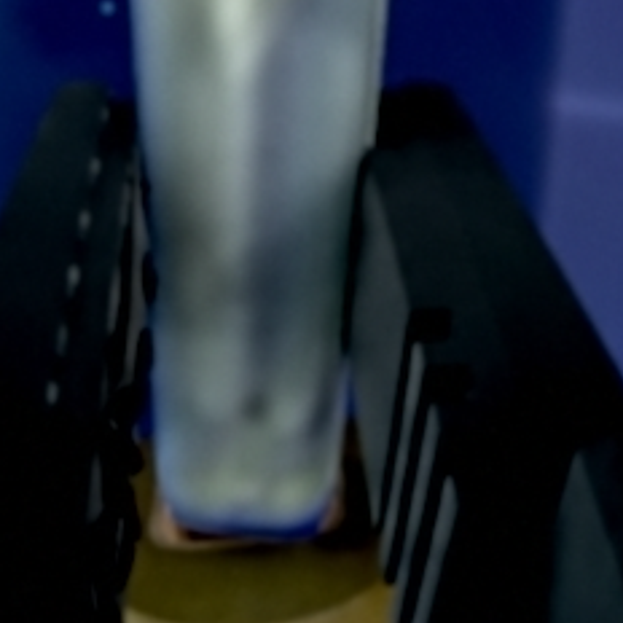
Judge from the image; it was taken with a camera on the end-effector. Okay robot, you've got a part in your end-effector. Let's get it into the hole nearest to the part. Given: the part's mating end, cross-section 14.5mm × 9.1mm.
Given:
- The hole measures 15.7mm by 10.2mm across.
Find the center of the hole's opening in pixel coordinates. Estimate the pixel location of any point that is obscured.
(248, 502)
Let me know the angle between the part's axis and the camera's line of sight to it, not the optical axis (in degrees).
39 degrees
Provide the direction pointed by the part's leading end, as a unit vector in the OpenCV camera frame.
[-0.01, 0.80, 0.59]
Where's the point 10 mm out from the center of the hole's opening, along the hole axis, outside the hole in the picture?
(234, 412)
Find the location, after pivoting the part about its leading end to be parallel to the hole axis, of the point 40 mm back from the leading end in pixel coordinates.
(182, 56)
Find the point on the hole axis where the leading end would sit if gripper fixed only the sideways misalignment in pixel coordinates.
(246, 490)
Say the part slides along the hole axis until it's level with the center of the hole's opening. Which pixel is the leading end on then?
(251, 519)
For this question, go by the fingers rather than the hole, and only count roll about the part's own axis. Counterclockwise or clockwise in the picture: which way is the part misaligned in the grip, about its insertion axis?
clockwise
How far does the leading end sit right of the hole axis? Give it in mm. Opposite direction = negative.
0.0
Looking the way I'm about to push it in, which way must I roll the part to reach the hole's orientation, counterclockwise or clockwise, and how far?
Counterclockwise, 8°.
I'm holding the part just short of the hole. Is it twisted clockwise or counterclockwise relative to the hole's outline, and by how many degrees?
Clockwise, 8 degrees.
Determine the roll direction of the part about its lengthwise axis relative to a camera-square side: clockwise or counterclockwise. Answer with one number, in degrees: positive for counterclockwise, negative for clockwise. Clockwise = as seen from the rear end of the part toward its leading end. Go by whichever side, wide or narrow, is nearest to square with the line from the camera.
-7
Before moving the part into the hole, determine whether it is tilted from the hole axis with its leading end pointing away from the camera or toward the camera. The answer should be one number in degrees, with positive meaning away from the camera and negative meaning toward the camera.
13
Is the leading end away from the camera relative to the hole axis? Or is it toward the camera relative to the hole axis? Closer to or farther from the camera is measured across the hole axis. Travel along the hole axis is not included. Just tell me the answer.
toward
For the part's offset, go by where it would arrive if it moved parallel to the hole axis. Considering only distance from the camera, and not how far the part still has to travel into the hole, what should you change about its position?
Move it farther from the camera
